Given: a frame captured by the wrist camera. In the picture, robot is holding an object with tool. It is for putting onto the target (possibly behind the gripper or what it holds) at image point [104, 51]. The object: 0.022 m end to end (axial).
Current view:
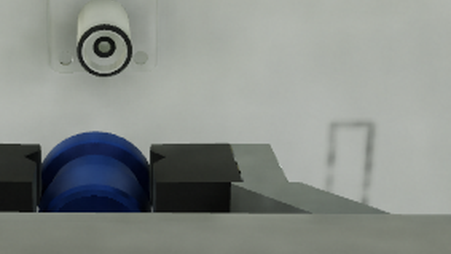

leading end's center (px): (95, 183)
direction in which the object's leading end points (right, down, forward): [0.01, -0.33, 0.94]
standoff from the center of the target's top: 32.6 mm
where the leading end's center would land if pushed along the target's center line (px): (93, 92)
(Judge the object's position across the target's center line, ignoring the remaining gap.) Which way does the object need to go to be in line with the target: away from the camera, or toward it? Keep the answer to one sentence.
It needs to go toward the camera.
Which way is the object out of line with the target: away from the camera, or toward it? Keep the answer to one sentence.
It is out of line away from the camera.
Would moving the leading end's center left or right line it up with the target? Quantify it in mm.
2.0 mm right
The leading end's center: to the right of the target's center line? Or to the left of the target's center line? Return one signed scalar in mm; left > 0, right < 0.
2.0
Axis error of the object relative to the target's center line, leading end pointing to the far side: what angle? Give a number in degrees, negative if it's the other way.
0
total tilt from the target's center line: 1°
